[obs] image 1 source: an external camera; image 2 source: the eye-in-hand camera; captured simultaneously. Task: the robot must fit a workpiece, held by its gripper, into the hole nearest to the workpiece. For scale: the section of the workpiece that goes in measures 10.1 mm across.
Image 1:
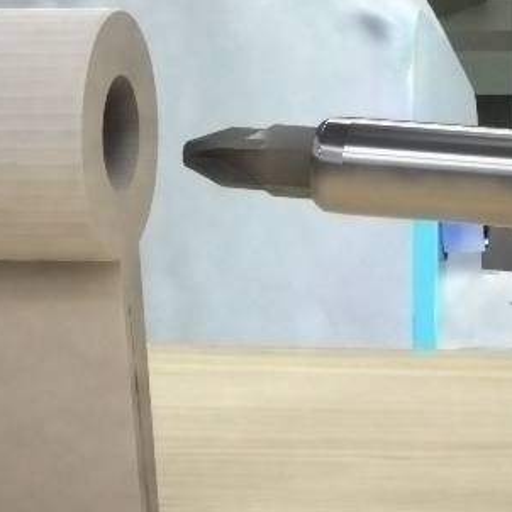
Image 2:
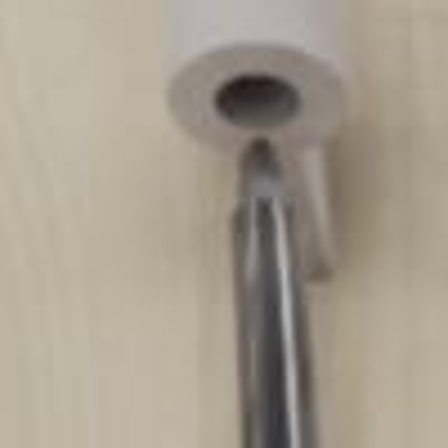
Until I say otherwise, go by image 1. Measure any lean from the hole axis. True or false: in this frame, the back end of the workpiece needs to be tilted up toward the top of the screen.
True
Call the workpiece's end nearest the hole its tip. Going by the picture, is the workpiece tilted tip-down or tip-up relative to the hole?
tip-up
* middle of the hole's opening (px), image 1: (121, 134)
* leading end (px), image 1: (185, 153)
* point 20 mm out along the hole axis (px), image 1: (306, 134)
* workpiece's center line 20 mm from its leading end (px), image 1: (373, 168)
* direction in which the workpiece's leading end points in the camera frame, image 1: [-0.97, -0.07, 0.24]
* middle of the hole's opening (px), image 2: (258, 102)
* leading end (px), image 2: (258, 142)
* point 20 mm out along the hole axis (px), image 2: (263, 196)
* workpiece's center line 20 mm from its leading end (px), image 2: (267, 246)
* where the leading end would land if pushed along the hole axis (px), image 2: (257, 111)
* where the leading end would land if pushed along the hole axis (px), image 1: (121, 153)
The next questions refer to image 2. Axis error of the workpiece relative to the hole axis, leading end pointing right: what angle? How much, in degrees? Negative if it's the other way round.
-1
